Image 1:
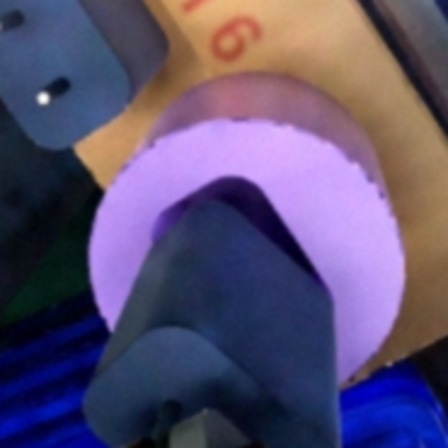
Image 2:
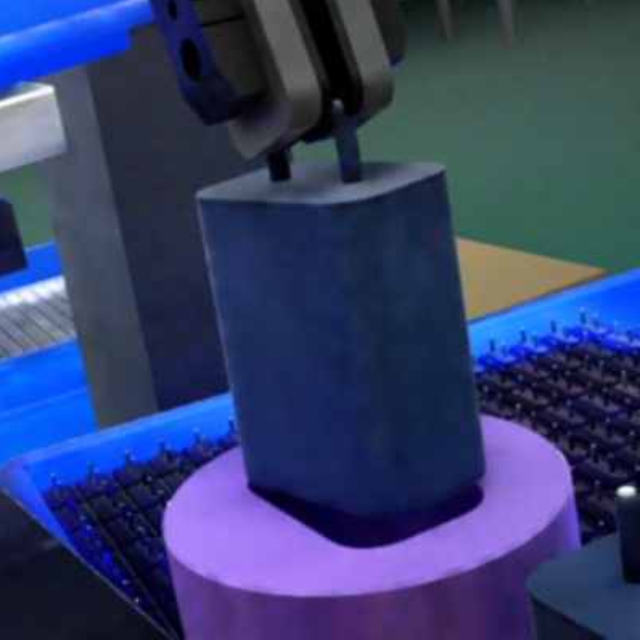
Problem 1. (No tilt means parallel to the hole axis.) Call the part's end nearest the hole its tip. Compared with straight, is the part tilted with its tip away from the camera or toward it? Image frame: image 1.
It's tilted with its tip toward the camera.
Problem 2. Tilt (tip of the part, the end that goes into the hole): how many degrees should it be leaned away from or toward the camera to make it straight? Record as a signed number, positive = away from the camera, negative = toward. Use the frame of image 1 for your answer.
1.9°
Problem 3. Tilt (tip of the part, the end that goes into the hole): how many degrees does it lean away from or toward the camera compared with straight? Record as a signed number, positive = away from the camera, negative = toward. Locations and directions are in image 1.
-1.9°
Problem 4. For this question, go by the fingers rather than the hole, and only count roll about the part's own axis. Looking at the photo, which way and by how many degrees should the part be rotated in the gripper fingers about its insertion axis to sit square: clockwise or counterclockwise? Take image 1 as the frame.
clockwise, 16.2°
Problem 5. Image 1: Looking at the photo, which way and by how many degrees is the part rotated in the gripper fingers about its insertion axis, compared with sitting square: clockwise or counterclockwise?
counterclockwise, 16.2°
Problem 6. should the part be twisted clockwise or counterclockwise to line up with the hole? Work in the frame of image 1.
clockwise
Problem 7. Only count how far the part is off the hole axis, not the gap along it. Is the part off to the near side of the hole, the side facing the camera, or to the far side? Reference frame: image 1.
far
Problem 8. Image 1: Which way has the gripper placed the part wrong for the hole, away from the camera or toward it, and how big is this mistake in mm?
Away from the camera, 2.7 mm.
